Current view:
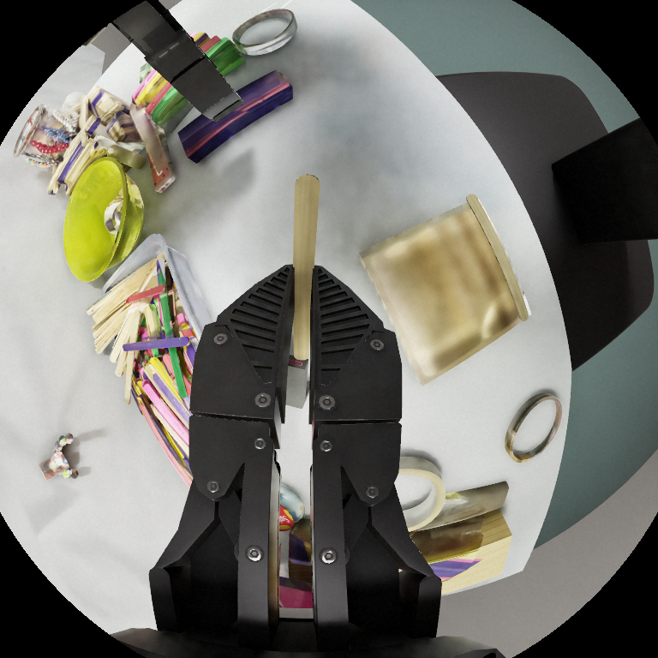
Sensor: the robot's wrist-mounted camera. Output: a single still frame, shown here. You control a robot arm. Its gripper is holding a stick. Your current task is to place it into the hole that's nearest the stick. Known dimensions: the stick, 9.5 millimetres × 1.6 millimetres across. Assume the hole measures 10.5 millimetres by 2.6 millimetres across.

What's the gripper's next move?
Swing the stick's back end 4° to the far side, pivoting on its leading end. Twist it 12° clockwise, as seen from its back end. Shift the stick 5.2 mm left and 1.9 mm to the near side. Then guide it straight in.
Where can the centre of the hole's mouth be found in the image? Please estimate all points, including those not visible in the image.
(293, 362)
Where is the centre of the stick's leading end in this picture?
(301, 359)
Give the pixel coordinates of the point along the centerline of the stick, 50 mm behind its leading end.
(302, 297)
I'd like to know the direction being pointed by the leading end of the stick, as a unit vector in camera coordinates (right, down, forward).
[-0.09, 0.69, 0.72]
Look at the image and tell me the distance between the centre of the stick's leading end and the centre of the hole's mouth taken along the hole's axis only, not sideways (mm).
1.0 mm
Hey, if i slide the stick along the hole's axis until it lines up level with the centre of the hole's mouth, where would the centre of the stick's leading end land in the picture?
(301, 360)
